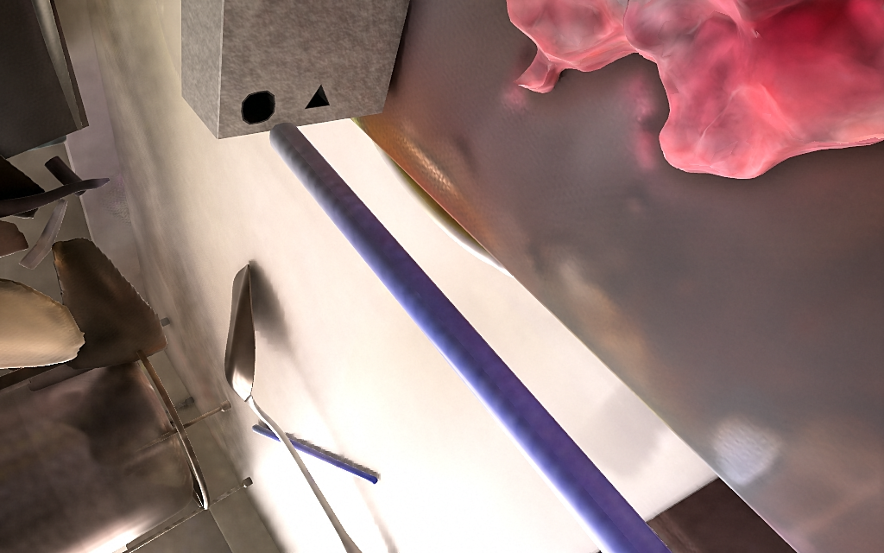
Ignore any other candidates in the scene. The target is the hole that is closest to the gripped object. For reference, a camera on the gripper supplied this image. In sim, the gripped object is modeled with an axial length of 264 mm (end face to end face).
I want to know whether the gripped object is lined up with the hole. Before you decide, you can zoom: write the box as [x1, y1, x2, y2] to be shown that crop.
[210, 80, 380, 250]
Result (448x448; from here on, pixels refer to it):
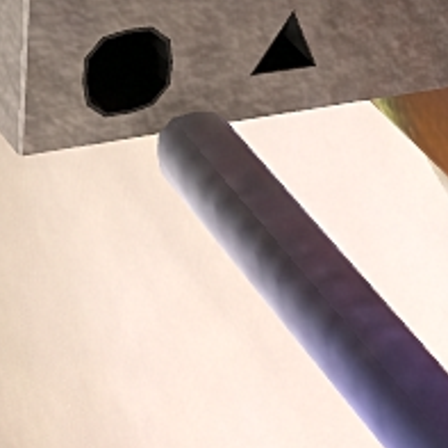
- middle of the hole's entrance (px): x=128, y=72
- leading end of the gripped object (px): x=188, y=140
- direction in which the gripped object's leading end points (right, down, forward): [-0.55, -0.60, 0.59]
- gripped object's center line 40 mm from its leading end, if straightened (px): x=438, y=418
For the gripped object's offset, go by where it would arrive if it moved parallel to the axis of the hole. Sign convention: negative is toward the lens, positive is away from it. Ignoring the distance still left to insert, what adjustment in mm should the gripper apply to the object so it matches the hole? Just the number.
-1.7
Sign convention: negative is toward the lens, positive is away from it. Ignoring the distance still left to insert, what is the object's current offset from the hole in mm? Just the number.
1.7
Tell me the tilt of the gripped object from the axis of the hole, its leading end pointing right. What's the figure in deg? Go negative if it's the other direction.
1
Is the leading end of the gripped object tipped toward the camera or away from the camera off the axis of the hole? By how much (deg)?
away, 10 degrees
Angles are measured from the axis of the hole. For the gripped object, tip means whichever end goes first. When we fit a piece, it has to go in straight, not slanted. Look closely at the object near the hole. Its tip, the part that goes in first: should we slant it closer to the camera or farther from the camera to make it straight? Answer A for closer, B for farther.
A
